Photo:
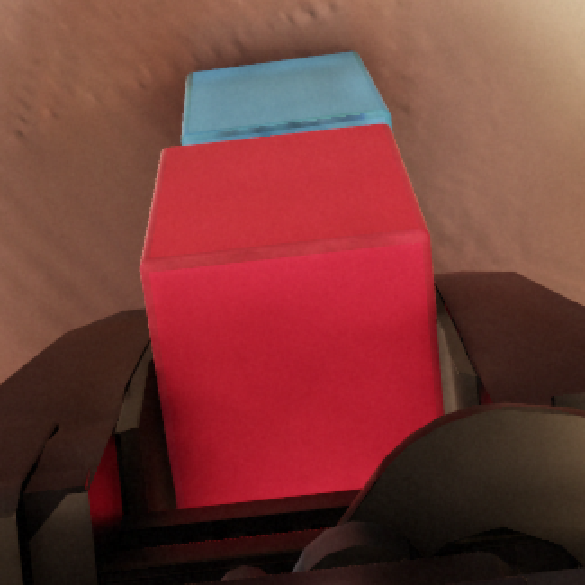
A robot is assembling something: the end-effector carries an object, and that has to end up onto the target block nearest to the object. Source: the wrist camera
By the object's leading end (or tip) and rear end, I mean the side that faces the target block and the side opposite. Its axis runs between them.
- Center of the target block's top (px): (312, 319)
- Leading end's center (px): (301, 352)
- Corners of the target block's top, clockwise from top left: (177, 136), (392, 105), (433, 484), (238, 514)
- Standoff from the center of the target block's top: 13 mm
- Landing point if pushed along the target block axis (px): (293, 297)
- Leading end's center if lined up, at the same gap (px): (321, 374)
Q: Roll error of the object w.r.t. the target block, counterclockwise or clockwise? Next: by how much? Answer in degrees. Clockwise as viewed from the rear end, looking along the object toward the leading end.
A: Clockwise, 1°
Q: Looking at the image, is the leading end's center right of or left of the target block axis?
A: Left
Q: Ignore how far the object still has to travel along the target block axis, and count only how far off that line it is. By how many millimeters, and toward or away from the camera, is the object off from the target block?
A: 4 mm toward the camera.
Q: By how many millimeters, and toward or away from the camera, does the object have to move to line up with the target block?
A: 4 mm away from the camera.
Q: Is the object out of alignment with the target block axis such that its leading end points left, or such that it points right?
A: Right
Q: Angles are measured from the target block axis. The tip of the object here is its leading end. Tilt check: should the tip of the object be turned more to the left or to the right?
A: left
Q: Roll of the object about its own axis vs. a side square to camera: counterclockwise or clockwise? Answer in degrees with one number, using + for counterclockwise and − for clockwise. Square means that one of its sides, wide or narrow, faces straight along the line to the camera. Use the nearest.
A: 2
